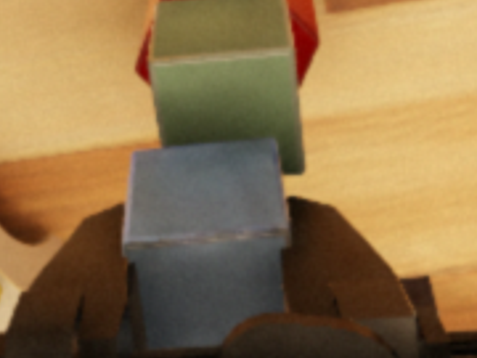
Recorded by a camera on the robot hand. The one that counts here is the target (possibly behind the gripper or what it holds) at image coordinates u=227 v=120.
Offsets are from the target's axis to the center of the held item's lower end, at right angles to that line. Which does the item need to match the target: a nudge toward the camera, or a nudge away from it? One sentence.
It needs a nudge toward the camera.
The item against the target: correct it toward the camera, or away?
toward the camera
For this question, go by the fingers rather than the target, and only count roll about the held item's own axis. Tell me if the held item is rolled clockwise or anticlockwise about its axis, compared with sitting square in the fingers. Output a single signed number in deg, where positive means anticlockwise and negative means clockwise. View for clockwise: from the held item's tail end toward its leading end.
-1
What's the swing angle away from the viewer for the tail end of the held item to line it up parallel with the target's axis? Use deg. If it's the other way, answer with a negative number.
+1
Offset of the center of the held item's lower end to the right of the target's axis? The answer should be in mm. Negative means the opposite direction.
-3.8
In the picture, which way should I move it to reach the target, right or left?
right
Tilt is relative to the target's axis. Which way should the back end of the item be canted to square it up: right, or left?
It should be canted left.
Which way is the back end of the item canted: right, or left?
It's canted right.
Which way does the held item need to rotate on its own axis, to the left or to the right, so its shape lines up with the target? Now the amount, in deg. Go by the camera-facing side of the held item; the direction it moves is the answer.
left, 1 degree
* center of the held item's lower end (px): (208, 201)
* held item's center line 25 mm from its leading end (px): (220, 287)
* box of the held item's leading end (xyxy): [129, 133, 282, 265]
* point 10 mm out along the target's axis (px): (227, 148)
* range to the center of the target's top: 18.5 cm
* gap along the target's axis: 2.8 mm
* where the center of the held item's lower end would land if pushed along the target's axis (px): (208, 193)
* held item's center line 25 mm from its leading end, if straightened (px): (207, 288)
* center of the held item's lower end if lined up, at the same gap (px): (227, 127)
